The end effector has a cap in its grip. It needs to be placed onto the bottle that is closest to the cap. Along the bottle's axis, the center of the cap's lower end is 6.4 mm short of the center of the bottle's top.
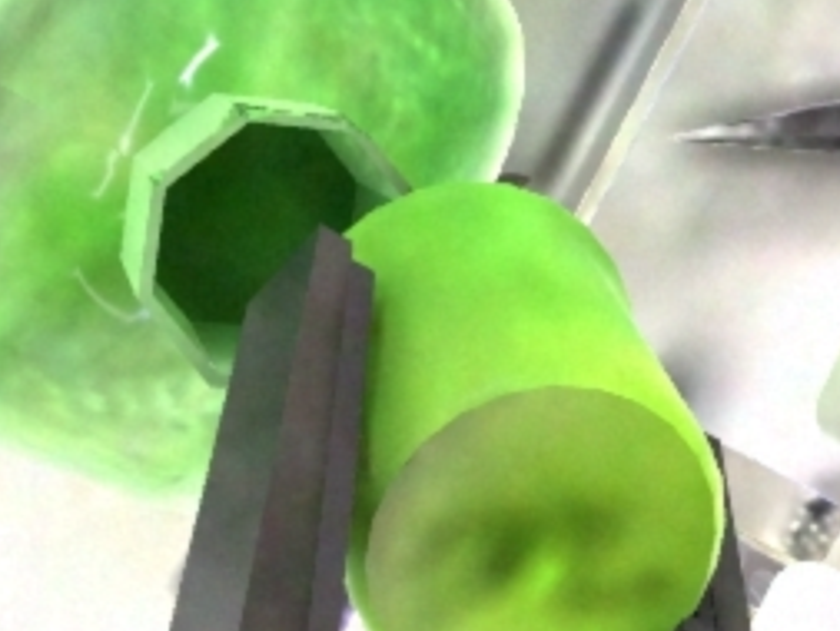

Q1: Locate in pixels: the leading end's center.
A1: (458, 348)
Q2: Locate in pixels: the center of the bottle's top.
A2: (286, 251)
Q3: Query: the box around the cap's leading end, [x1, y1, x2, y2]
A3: [278, 177, 628, 511]
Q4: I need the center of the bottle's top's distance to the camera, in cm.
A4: 17.4 cm
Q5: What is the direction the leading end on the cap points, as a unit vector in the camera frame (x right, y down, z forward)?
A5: [-0.24, -0.24, 0.94]
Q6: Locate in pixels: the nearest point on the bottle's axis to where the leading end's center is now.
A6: (296, 260)
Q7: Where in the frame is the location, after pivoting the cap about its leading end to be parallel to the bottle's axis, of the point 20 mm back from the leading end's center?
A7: (515, 394)
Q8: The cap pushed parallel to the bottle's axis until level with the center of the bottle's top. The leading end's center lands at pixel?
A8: (443, 335)
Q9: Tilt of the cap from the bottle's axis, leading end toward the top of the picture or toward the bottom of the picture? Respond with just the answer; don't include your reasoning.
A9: Up
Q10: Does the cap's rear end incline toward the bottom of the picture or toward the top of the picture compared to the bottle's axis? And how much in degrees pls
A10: 14° down
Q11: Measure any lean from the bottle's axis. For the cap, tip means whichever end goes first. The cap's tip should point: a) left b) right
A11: a
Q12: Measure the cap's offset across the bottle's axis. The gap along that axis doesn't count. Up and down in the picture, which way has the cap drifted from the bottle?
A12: Down
